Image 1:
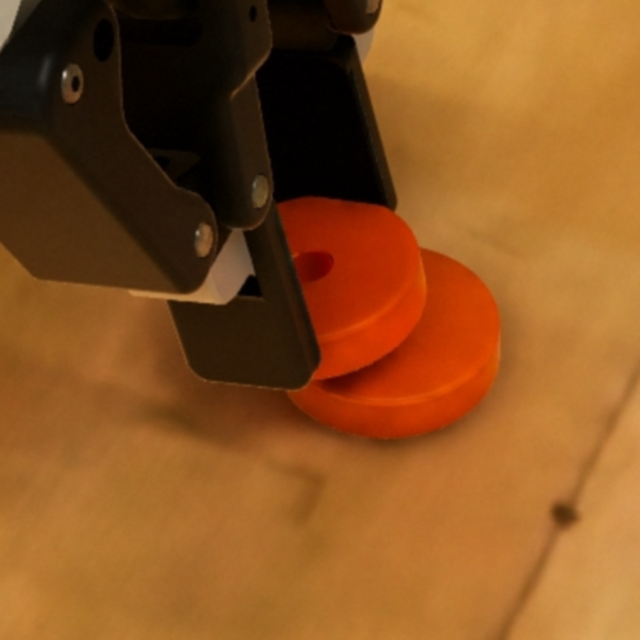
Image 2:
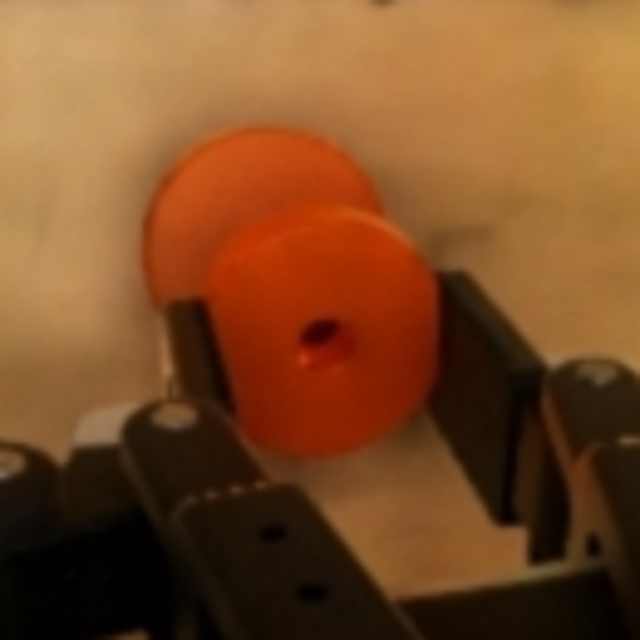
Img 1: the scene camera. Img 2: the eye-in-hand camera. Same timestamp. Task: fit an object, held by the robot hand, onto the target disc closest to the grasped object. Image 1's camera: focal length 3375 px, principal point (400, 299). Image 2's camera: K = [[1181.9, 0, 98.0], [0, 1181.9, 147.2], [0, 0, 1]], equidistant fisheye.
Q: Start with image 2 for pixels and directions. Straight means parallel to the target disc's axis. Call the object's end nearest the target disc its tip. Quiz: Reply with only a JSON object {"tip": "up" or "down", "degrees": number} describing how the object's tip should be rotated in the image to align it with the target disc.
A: {"tip": "down", "degrees": 8}
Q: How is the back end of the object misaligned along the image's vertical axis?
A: Tilted down
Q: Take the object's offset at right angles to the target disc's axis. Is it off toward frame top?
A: No
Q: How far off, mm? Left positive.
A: -6.1 mm
